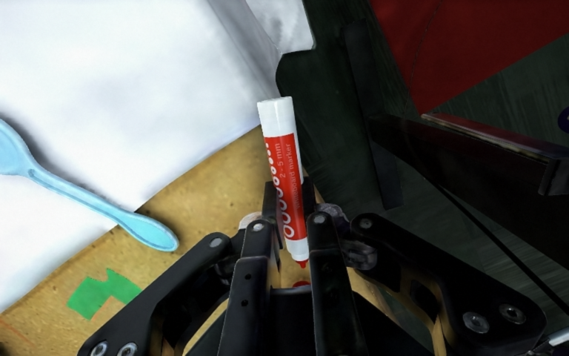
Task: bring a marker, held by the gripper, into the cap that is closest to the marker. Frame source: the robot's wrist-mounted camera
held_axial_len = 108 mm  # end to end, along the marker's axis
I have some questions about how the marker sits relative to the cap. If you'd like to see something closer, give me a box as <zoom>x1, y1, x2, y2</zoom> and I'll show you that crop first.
<zoom>250, 210, 370, 330</zoom>
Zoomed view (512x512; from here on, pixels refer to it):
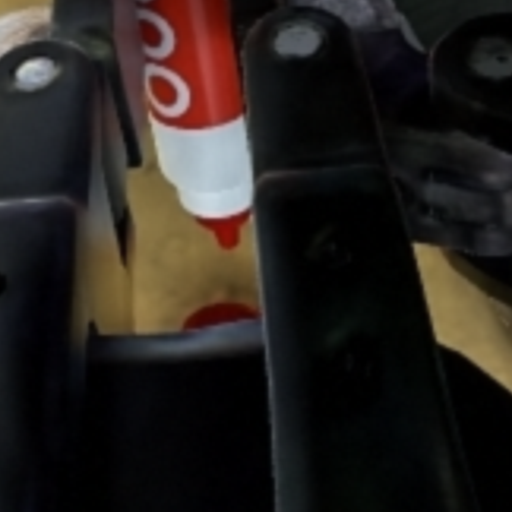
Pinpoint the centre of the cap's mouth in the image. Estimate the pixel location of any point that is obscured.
x=229, y=338
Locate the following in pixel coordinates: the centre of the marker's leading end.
x=228, y=242
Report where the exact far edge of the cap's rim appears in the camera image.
x=228, y=307
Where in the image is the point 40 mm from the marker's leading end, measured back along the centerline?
x=190, y=19
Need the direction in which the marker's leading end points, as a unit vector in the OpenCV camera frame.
[0.17, 0.92, 0.35]
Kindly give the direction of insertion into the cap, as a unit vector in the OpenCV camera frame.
[0.04, 0.94, 0.34]
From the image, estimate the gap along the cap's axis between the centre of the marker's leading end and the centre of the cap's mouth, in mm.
19.2 mm
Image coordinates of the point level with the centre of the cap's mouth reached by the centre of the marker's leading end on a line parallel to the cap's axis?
x=230, y=338
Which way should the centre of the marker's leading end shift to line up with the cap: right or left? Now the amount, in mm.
Left, 0.2 mm
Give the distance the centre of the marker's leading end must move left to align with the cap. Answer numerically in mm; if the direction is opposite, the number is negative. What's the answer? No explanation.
+0.2
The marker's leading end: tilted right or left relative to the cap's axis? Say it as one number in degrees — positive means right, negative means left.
+7
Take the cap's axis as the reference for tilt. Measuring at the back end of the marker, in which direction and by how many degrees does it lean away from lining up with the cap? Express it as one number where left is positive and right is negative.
+7°
